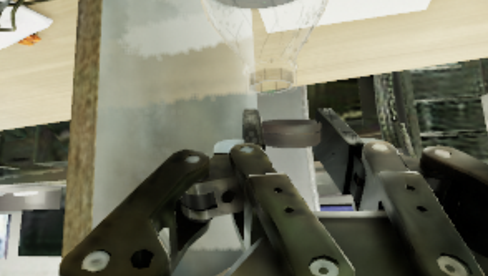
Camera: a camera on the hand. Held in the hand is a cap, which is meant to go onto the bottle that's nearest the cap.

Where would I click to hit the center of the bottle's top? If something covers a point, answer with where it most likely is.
[271, 87]
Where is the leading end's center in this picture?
[289, 122]
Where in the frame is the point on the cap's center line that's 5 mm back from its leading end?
[289, 133]
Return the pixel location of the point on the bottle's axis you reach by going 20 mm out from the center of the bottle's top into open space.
[274, 128]
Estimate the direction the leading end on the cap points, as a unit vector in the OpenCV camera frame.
[-0.03, -1.00, -0.08]
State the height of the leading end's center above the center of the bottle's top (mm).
19
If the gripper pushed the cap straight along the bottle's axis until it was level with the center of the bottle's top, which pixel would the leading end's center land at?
[286, 81]
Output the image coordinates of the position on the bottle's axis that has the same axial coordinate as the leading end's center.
[274, 126]
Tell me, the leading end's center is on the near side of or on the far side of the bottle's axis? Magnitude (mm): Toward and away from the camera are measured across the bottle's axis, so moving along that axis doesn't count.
Unclear from this view: probably between 13 mm to the near side and 2 mm to the near side. A closer look or another angle would help.
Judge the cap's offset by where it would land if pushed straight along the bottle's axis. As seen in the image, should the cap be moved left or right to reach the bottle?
Left
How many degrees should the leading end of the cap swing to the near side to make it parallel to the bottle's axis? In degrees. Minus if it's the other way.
-19
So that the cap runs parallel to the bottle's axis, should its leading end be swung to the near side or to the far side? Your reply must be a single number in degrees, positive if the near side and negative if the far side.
-19
